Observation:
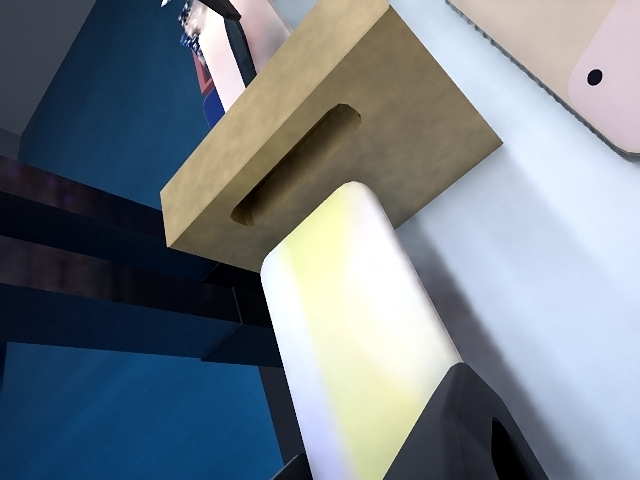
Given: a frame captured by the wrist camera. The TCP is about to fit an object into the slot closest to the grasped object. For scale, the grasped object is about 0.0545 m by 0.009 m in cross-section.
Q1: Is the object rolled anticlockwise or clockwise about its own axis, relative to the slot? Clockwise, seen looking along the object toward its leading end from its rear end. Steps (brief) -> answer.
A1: Across its leading end, its midline runs from (268, 259) to (352, 180)
Matched to the slot, that would run from (266, 258) to (354, 181)
So it's rolled about 2° anticlockwise
=> Anticlockwise
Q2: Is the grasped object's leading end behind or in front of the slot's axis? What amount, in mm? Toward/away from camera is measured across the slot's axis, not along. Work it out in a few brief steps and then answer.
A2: Leading end at (307, 222), slot at (292, 171)
Gap along the axis ≈ 13.0 mm
Pushed straight in, it lands at (297, 197)
Its miss has a component of 26.2 px away from the viewer
Scale that way ≈ 1.91 px/mm
Offset = 26.2 / 1.91 = 13.7 mm
=> Behind, 13.7 mm
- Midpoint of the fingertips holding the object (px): (387, 430)
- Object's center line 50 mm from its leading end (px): (355, 350)
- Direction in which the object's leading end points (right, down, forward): [-0.29, -0.77, 0.57]
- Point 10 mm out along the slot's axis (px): (300, 191)
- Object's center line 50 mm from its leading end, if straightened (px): (357, 349)
